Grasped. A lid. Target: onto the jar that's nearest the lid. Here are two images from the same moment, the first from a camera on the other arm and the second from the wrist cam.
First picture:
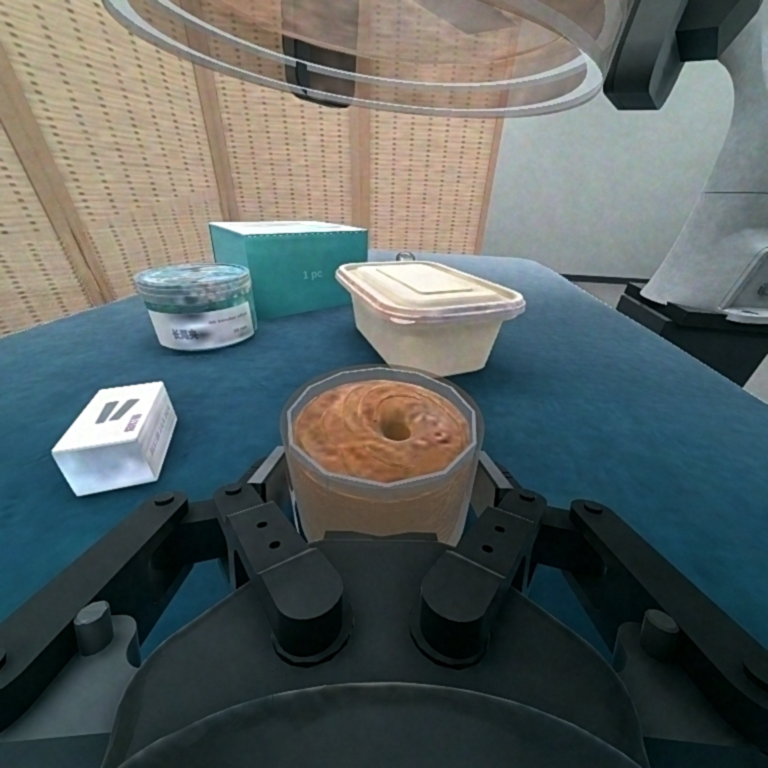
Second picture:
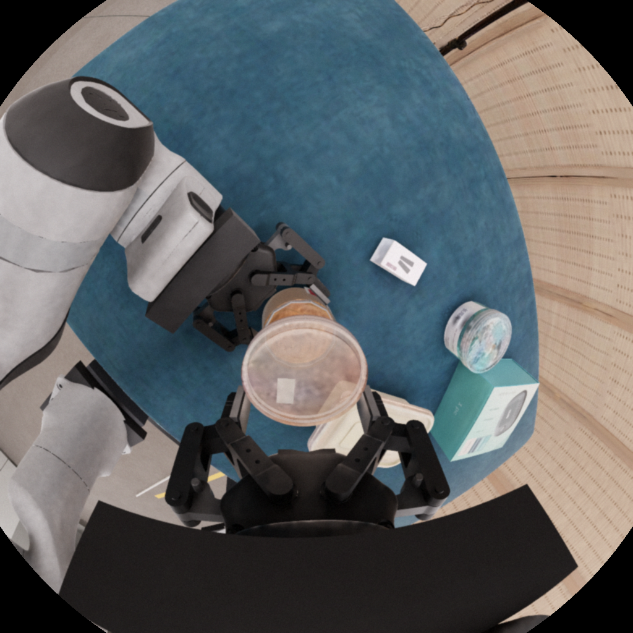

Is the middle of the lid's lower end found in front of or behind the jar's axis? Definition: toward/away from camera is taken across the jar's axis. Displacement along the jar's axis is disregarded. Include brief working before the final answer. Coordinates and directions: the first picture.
The first picture: leading end at [370, 78], jar at [382, 411]
The second picture: leading end at [304, 371], jar at [300, 335]
Let g be the gap along the axis, d the offset away from the first picture's camera, and s the offset to the right in the first picture
s ≈ -5.2 mm
In the first picture it looks 68.5 mm out along the axis: 0.81 g + 0.59 d + 0.01 s = 68.5
In the second picture it looks -4.4 mm across the axis (right is positive): 0.48 d - 0.88 s = -4.4
Solving: g = 98.3 mm, d = -18.7 mm
Answer: In front
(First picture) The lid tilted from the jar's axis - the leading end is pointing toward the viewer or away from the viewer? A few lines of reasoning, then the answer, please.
If it were straight, the lid would be seen about 103° from end-on
It's seen about 99° from end-on
Its tail end leans 103 - 99 = 4° toward the viewer, so its leading end points away from the viewer
Answer: Away
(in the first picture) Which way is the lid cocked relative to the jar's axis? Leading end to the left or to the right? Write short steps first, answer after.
Leading end at [370, 78]
10 mm back along its center line: [375, 5]
If it were straight, that would be at [370, 6]
The difference has a component of 4.2 px to the right
At about 5.29 px/mm, that's 4.2 / 5.29 = 0.8 mm
Its tail end leans asin(0.8 / 10) = 5° that way, so its leading end points to the left
Answer: Left
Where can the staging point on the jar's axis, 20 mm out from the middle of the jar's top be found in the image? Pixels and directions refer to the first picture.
[383, 370]
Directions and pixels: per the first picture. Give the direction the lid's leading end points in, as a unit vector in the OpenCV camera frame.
[-0.11, 0.81, 0.57]
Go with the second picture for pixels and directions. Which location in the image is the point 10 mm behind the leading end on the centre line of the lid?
[304, 379]
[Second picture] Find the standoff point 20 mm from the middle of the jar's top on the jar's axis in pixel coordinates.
[302, 344]
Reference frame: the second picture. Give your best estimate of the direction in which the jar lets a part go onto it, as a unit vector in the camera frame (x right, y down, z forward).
[-0.17, -0.34, 0.92]
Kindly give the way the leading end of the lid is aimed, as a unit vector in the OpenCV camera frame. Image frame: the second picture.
[-0.06, -0.35, 0.93]
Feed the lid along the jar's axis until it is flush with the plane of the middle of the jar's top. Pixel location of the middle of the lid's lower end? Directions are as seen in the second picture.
[292, 321]
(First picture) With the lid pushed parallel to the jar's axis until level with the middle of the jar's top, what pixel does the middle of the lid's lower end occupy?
[368, 440]
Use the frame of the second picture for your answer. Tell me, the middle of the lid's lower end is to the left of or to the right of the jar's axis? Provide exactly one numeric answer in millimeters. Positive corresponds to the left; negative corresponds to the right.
4.8
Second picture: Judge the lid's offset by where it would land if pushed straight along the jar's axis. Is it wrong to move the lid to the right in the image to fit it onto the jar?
No
